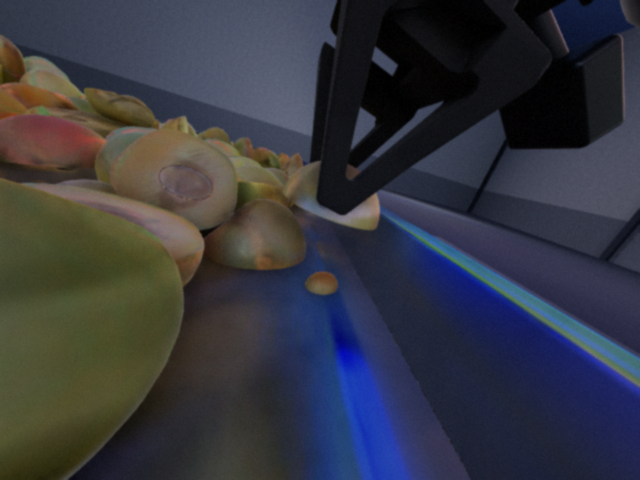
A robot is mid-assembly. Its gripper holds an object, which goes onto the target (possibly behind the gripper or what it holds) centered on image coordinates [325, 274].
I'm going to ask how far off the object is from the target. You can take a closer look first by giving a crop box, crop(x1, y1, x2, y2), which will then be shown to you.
crop(240, 160, 380, 300)
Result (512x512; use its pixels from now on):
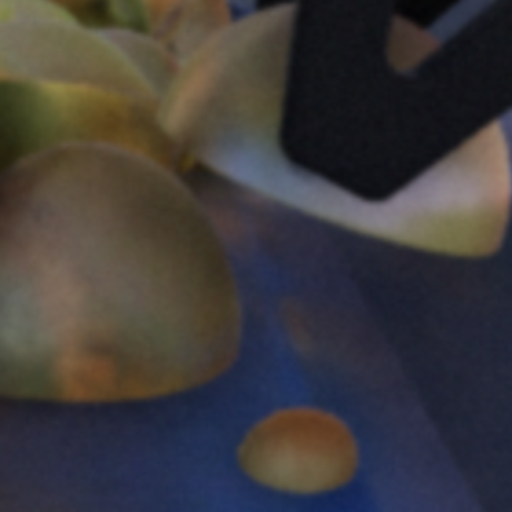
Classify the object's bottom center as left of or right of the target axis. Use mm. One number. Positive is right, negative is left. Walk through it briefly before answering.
Bottom at [328, 179], target at [312, 418]
Gap along the axis ≈ 40.0 mm
Pushed straight on, it lands at [263, 397]
Its miss has a component of 52.1 px left
Scale that way ≈ 5.78 px/mm
Offset = 52.1 / 5.78 = 9.0 mm
Answer: -9.0
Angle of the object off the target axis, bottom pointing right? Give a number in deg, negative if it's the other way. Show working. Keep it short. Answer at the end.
Bottom at [328, 179]
10 mm back along its center line: [351, 118]
If it were straight, that would be at [346, 117]
The difference has a component of 5.2 px right
At about 6.57 px/mm, that's 5.2 / 6.57 = 0.8 mm
Its rear end leans asin(0.8 / 10) = 5° that way, so its bottom points left
Answer: -5
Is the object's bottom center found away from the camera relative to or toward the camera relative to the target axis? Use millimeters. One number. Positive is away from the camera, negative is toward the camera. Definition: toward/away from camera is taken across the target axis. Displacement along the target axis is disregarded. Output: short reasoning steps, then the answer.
Bottom at [328, 179], target at [312, 418]
Gap along the axis ≈ 40.0 mm
Pushed straight on, it lands at [263, 397]
Its miss has a component of 5.0 px away from the camera
Scale that way ≈ 2.78 px/mm
Offset = 5.0 / 2.78 = 1.8 mm
Answer: 1.8
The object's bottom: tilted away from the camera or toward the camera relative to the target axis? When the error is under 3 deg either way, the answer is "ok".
ok
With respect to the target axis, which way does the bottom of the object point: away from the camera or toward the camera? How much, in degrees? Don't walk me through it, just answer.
1 deg toward
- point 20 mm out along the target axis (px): [345, 314]
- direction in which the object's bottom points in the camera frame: [-0.34, 0.88, 0.33]
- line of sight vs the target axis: 61 deg
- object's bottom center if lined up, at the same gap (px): [382, 198]
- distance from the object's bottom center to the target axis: 9.2 mm
